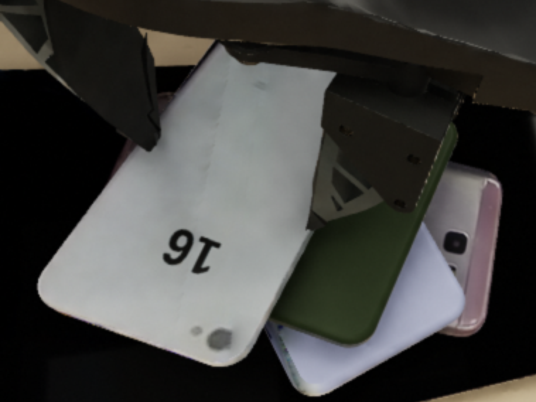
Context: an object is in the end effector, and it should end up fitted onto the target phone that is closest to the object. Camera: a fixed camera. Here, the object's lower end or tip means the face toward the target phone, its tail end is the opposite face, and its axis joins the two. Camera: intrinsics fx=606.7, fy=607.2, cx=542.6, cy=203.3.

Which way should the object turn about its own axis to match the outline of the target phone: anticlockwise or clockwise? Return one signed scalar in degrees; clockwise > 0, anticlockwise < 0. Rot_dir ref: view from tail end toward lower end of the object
0
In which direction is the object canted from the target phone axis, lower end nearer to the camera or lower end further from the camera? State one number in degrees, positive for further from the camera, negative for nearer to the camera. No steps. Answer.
1
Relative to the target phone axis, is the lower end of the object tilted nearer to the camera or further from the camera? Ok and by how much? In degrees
1 degree further
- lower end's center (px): [237, 182]
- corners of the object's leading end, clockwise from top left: [237, 25], [387, 93], [237, 375], [34, 303]
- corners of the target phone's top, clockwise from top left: [306, 53], [463, 122], [365, 349], [165, 276]
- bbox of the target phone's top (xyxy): [165, 53, 463, 349]
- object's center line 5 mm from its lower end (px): [235, 176]
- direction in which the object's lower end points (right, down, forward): [-0.32, 0.37, 0.87]
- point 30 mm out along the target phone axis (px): [335, 150]
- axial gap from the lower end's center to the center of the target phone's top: 3.0 mm
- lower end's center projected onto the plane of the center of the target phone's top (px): [238, 186]
